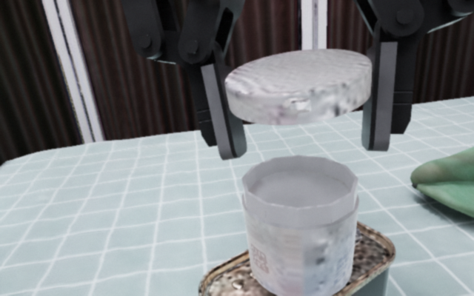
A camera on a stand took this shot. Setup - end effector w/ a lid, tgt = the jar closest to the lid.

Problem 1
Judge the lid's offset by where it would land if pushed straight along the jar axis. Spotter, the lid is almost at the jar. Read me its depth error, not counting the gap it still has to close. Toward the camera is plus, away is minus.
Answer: -2.4 mm
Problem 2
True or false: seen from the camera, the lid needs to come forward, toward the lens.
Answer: True
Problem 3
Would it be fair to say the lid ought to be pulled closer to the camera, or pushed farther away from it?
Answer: pulled
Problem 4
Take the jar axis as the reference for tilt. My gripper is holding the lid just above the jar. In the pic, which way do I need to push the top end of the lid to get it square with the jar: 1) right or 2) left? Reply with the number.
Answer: 1
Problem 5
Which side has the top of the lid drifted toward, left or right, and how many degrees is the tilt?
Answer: Left, 4°
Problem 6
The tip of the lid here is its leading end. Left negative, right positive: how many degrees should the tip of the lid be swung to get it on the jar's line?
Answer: -4°
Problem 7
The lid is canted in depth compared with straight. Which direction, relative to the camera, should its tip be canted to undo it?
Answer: Toward the camera
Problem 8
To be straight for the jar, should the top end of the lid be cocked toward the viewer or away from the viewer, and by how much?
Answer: Away from the viewer, 7°
